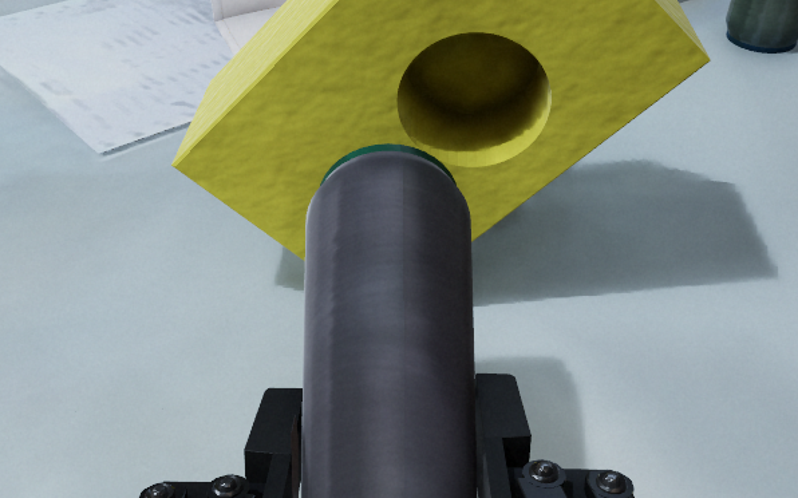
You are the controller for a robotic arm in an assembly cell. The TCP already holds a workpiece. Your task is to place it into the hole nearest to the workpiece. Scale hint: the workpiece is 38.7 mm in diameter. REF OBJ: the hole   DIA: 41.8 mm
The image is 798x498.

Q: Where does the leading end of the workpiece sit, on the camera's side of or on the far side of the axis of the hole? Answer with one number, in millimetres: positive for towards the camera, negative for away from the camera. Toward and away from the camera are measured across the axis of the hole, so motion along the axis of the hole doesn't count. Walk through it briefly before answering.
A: Leading end at (388, 202), hole at (473, 103)
Gap along the axis ≈ 36.0 mm
Pushed straight in, it lands at (395, 126)
Its miss has a component of 24.6 px away from the camera
Scale that way ≈ 3.15 px/mm
Offset = 24.6 / 3.15 = 7.8 mm
Answer: -7.8
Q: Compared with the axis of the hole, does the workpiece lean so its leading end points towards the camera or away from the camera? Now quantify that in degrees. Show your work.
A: Leading end at (388, 202)
50 mm back along its center line: (388, 357)
If it were straight, that would be at (375, 352)
The difference has a component of 4.3 px away from the camera
At about 3.61 px/mm, that's 4.3 / 3.61 = 1.2 mm
Its rear end leans asin(1.2 / 50) = 1° that way, so its leading end points towards the camera
Answer: Towards, 1°
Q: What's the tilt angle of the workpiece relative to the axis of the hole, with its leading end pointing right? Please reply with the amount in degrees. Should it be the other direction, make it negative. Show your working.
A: Leading end at (388, 202)
50 mm back along its center line: (388, 357)
If it were straight, that would be at (375, 352)
The difference has a component of 13.5 px right
At about 5.08 px/mm, that's 13.5 / 5.08 = 2.7 mm
Its rear end leans asin(2.7 / 50) = 3° that way, so its leading end points left
Answer: -3
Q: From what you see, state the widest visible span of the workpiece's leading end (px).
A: 141 px
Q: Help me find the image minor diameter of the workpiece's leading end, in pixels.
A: 112 px
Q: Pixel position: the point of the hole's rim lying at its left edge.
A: (396, 101)
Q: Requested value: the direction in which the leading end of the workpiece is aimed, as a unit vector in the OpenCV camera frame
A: [-0.02, -0.58, 0.81]
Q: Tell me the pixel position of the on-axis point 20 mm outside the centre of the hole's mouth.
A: (476, 142)
